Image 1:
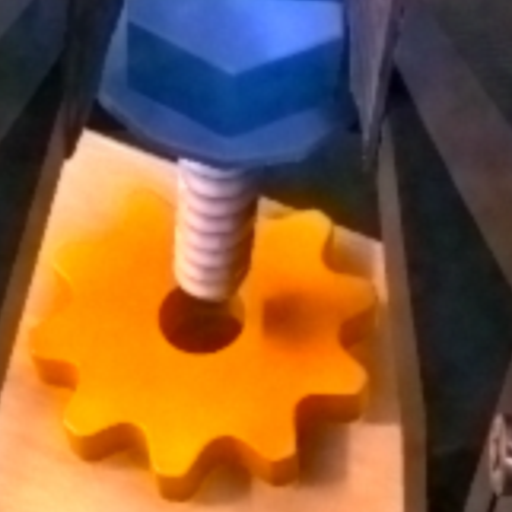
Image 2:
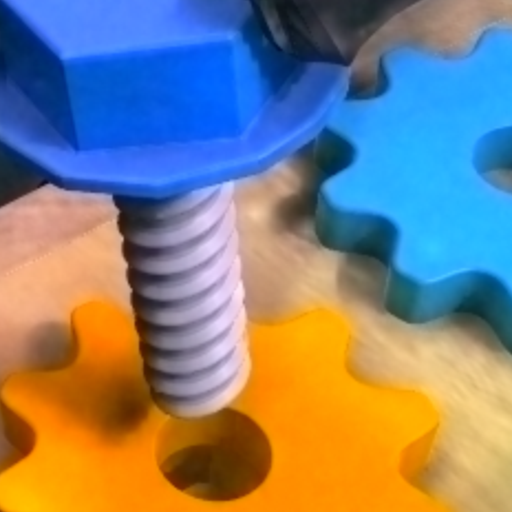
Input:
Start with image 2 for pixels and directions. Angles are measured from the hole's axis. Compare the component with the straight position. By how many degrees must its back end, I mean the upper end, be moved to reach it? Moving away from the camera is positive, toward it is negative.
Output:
-3°
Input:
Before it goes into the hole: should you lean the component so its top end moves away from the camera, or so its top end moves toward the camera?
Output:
toward
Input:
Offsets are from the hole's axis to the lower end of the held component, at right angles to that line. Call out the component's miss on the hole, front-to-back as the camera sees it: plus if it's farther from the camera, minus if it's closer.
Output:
+0.7 mm
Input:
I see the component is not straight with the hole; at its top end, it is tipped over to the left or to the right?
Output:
It is tipped to the left.
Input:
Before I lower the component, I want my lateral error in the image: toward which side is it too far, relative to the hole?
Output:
The left.
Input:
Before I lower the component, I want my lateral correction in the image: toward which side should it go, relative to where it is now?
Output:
The right.
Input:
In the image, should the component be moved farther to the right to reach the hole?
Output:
Yes
